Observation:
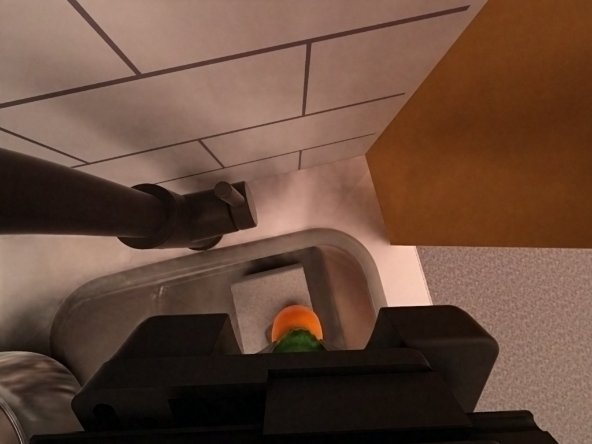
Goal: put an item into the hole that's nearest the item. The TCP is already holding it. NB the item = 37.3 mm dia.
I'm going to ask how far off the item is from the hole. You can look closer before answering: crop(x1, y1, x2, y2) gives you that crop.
crop(220, 260, 370, 410)
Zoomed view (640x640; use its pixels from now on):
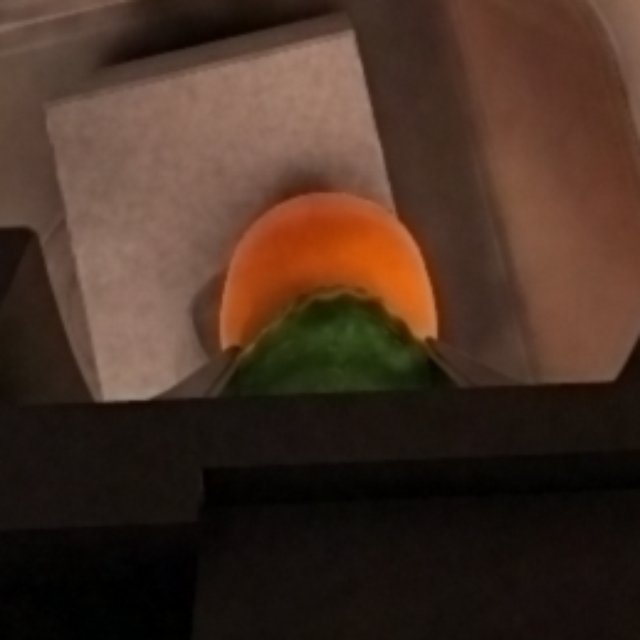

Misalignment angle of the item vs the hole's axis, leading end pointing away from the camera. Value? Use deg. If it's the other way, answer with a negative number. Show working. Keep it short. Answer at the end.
If it were straight, the item would be seen about 20° from end-on
It's seen about 23° from end-on
Its tail end leans 23 - 20 = 3° away from the camera, so its leading end points towards the camera
So: -3

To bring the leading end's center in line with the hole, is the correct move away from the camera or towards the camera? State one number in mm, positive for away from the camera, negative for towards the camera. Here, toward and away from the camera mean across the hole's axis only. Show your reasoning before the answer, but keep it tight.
Leading end at [327, 291], hole at [272, 357]
Gap along the axis ≈ 10.1 mm
Pushed straight in, it lands at [326, 270]
Its miss has a component of 88.1 px towards the camera
Scale that way ≈ 5.38 px/mm
Offset = 88.1 / 5.38 = 16.4 mm
So: +16.4

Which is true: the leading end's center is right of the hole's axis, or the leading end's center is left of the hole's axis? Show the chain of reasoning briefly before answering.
Leading end at [327, 291], hole at [272, 357]
Gap along the axis ≈ 10.1 mm
Pushed straight in, it lands at [326, 270]
Its miss has a component of 50.7 px right
Scale that way ≈ 5.14 px/mm
Offset = 50.7 / 5.14 = 9.9 mm
So: right

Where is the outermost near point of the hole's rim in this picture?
[276, 254]

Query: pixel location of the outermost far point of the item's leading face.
[324, 394]

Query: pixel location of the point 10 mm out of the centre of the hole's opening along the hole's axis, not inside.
[270, 382]

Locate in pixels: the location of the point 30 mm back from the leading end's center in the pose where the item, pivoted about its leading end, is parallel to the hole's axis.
[330, 367]
